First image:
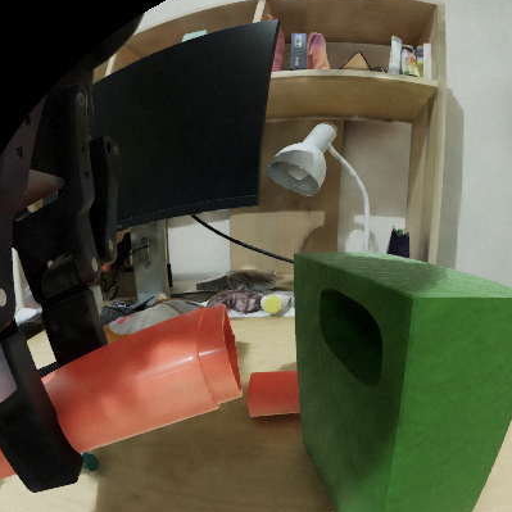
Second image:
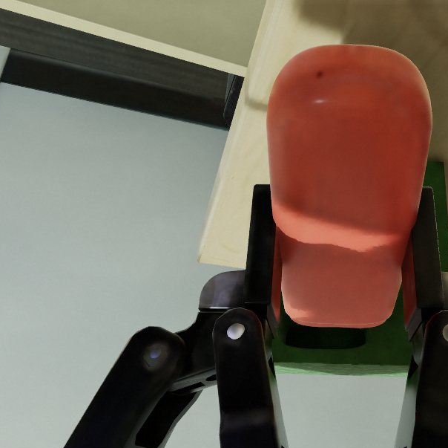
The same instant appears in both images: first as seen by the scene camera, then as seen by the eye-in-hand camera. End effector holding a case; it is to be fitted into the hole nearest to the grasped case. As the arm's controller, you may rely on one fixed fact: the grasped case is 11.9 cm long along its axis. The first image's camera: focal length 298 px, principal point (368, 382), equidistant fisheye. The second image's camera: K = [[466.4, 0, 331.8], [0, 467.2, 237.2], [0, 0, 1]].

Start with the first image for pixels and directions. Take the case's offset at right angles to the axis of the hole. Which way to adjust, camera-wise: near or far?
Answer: Near.
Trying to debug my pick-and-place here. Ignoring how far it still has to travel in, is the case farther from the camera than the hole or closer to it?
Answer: Farther
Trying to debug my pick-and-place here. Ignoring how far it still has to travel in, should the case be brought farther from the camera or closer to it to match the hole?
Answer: Closer
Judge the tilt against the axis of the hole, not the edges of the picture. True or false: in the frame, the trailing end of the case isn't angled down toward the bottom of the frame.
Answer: False
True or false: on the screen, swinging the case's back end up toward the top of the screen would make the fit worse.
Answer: False
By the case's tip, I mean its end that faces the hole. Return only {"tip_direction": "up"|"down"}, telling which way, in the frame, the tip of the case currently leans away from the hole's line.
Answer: {"tip_direction": "up"}
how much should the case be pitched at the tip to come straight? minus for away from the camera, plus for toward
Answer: -4°
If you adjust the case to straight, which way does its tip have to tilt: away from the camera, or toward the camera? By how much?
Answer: Away from the camera, 4 degrees
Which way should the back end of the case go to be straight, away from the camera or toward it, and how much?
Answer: Toward the camera, 4 degrees.
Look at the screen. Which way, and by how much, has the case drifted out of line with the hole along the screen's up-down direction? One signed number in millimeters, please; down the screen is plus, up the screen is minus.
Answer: -0.8 mm
